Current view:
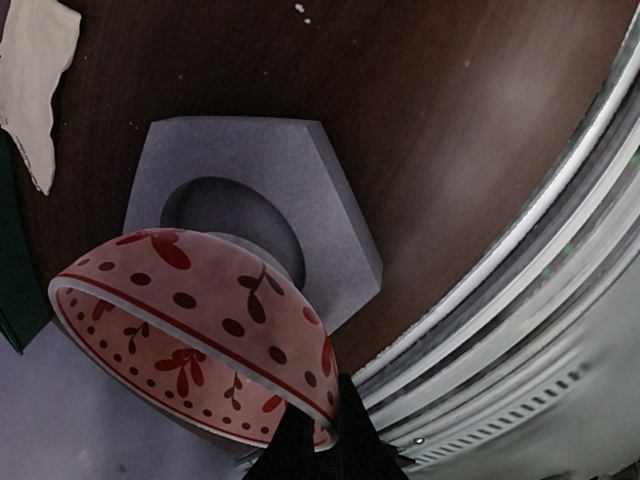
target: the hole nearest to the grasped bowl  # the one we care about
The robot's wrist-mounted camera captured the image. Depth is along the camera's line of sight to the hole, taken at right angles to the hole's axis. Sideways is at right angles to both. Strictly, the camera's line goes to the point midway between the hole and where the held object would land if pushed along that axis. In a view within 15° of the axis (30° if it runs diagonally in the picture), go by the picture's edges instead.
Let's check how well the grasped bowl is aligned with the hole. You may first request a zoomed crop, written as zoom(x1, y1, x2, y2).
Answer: zoom(80, 90, 470, 480)
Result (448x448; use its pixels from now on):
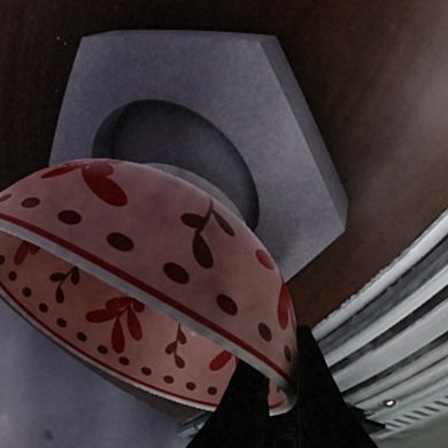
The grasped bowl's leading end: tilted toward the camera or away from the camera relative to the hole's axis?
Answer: Toward
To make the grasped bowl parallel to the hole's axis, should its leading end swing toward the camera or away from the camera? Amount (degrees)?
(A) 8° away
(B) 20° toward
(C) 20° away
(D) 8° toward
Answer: A
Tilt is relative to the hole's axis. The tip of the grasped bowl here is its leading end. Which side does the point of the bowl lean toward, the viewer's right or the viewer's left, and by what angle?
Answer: The viewer's left, 8°
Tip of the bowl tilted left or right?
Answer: Left
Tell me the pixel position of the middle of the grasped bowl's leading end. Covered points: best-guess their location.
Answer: (179, 220)
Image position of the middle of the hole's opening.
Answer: (165, 194)
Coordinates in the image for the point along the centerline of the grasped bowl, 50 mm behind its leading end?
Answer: (120, 332)
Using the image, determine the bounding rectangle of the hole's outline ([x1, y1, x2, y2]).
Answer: [91, 100, 258, 268]
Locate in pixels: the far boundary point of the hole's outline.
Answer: (129, 239)
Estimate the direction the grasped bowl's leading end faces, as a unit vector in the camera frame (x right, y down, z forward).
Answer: [0.22, -0.62, 0.75]
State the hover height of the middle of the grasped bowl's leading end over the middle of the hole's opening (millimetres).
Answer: 7 mm
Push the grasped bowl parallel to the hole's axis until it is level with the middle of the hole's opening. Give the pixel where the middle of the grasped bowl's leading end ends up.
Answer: (187, 210)
